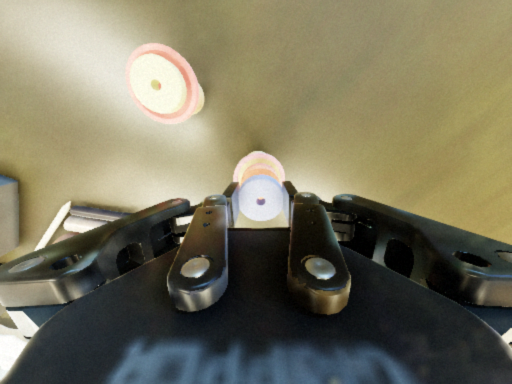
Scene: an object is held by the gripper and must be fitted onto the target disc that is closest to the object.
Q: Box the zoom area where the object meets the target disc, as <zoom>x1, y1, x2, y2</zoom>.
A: <zoom>200, 140, 300, 240</zoom>
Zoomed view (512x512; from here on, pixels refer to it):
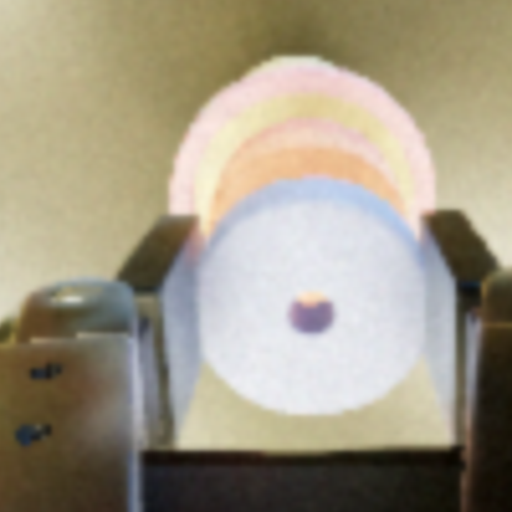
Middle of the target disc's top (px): (309, 245)
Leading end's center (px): (311, 283)
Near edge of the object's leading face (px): (295, 174)
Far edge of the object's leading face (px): (326, 381)
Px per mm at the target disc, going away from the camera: 5.1
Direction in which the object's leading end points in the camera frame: [0.02, -0.40, 0.91]
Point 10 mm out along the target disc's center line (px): (312, 268)
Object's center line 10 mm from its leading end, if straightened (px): (315, 312)
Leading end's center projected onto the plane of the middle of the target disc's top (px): (306, 245)
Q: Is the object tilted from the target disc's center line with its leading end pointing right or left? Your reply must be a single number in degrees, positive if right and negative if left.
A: +3.4
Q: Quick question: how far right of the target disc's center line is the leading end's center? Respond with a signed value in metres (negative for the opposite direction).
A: -0.001
